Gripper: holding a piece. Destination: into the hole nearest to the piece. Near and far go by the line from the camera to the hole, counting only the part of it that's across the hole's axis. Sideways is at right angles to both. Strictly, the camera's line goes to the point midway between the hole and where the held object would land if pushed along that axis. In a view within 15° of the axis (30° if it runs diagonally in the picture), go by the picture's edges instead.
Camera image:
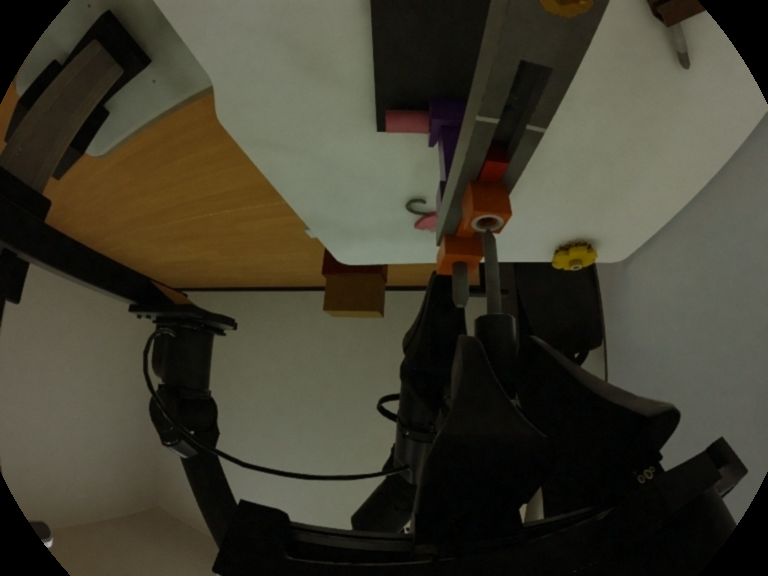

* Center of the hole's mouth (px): (487, 223)
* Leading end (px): (488, 229)
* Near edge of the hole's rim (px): (486, 217)
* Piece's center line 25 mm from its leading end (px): (492, 282)
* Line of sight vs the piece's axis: 62°
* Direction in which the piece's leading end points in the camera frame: [0.05, -0.96, 0.29]
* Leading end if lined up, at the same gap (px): (488, 227)
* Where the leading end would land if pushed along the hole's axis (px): (487, 225)
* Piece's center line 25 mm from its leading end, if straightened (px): (492, 281)

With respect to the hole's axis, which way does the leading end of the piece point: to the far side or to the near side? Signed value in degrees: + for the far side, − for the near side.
-1

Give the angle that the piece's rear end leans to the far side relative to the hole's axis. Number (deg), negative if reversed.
1

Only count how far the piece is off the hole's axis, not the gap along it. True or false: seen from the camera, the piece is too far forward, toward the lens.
False
